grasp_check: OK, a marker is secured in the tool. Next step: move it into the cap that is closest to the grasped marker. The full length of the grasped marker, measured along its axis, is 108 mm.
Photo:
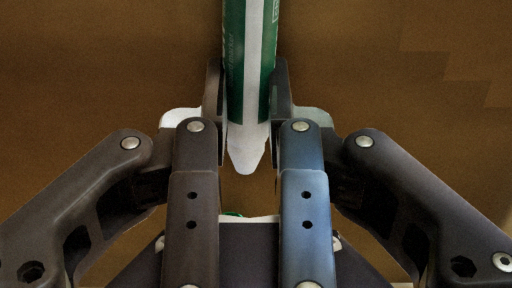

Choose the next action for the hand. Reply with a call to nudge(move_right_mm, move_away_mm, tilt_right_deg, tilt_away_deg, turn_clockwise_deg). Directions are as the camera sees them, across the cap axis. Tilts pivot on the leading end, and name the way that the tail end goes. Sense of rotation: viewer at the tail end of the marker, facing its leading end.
nudge(-6.4, 2.5, -1, 1, 0)
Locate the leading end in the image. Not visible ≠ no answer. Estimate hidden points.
(245, 167)
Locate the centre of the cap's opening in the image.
(229, 224)
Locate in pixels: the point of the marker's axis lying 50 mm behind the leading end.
(249, 58)
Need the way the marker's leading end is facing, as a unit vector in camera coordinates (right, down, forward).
[-0.04, 0.77, 0.64]
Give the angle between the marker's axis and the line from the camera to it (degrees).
48°
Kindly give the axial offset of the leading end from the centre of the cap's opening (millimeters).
36.0 mm
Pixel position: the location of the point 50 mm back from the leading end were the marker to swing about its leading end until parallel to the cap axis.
(247, 57)
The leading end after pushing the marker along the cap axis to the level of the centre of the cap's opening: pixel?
(243, 229)
